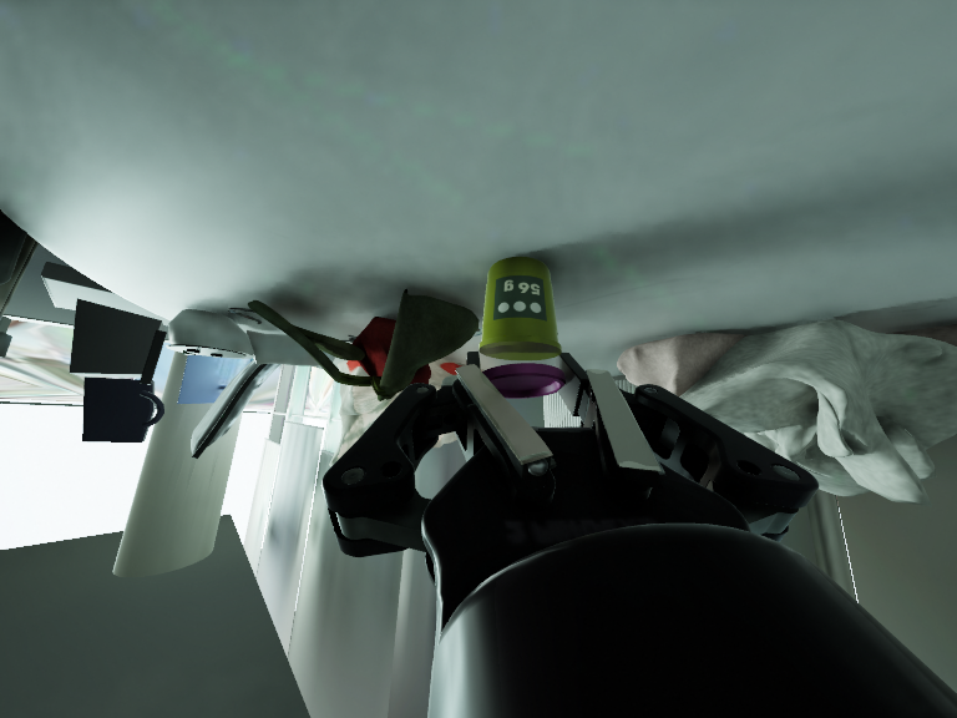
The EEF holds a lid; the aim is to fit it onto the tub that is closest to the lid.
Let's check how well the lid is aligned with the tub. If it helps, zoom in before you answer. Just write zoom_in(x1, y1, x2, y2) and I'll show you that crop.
zoom_in(470, 250, 640, 420)
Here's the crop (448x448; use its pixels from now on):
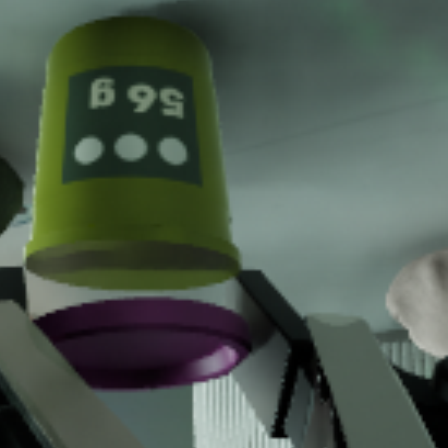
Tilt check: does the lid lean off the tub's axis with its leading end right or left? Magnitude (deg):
Left, 5 degrees
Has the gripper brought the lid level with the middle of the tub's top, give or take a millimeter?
No
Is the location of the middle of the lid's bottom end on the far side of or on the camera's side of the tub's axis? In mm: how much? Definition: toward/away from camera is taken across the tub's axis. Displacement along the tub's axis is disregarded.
Unclear from this view: probably between 4 mm to the camera's side and 9 mm to the far side. A closer look or another angle would help.
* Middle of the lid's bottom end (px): (131, 336)
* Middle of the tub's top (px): (130, 269)
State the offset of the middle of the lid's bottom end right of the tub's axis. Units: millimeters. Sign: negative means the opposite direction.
1
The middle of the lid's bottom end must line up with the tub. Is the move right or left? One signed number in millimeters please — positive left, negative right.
1
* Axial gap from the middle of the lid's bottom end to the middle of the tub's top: 14 mm
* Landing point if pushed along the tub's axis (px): (133, 275)
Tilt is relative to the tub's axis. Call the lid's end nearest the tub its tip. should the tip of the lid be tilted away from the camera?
no
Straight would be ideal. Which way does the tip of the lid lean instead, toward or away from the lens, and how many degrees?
Away from the lens, 9°
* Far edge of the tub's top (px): (129, 291)
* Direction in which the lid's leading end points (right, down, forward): [0.00, -0.93, 0.37]
